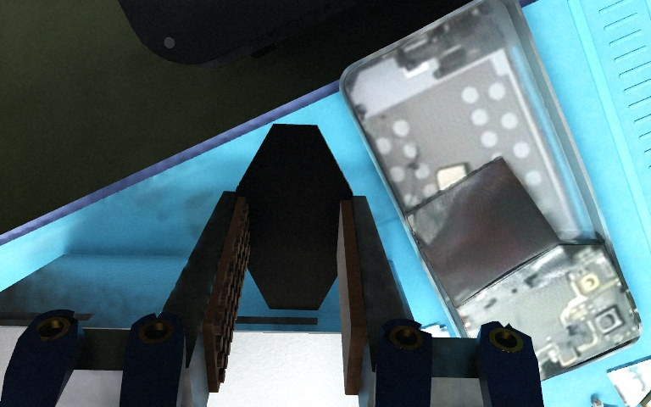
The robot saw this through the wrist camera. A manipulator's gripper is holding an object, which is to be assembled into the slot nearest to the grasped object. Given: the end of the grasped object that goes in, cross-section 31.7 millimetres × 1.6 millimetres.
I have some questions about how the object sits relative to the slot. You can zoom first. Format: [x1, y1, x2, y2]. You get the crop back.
[140, 80, 460, 400]
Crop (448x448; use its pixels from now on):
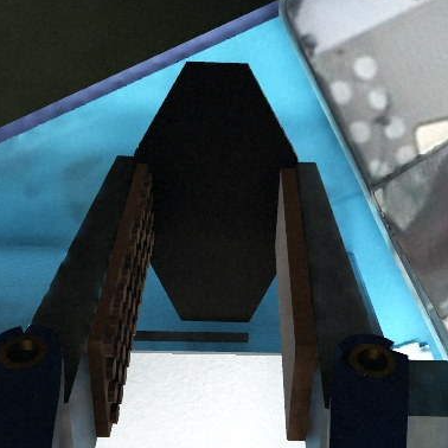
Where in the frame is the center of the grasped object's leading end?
[215, 319]
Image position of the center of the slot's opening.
[173, 336]
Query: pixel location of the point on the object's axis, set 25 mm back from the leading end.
[215, 231]
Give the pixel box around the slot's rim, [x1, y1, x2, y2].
[96, 330, 248, 342]
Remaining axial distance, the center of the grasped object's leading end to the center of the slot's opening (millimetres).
4 mm
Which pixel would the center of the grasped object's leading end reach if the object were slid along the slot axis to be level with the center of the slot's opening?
[215, 335]
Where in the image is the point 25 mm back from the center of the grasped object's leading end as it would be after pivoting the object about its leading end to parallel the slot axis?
[215, 218]
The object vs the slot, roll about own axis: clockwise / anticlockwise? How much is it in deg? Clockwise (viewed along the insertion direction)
Anticlockwise, 1.1 deg
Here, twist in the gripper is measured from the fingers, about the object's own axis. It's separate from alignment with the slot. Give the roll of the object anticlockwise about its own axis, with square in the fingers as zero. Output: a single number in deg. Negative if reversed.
-0.9
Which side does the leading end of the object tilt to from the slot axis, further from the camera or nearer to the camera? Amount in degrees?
Further, 16.4 deg
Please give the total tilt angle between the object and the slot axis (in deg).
16.4 deg
